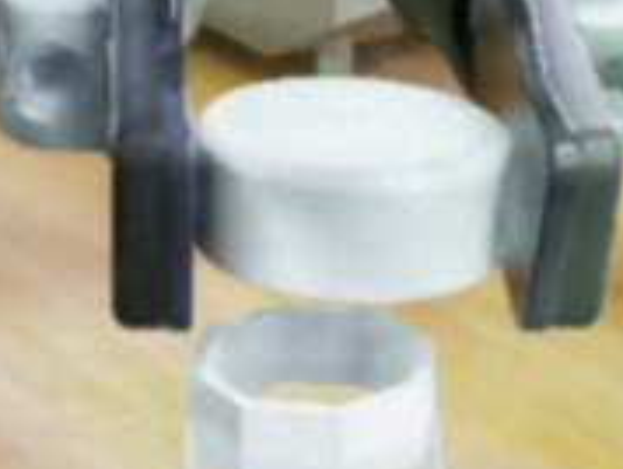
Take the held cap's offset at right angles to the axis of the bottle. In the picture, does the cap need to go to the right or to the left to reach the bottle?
It needs to go to the left.

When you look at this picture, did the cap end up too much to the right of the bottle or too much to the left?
right

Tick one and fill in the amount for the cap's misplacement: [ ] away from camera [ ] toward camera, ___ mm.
Away from camera, 2.7 mm

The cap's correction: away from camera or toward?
Toward the camera.

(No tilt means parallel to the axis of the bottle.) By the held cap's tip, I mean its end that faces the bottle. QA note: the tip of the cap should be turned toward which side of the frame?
Right
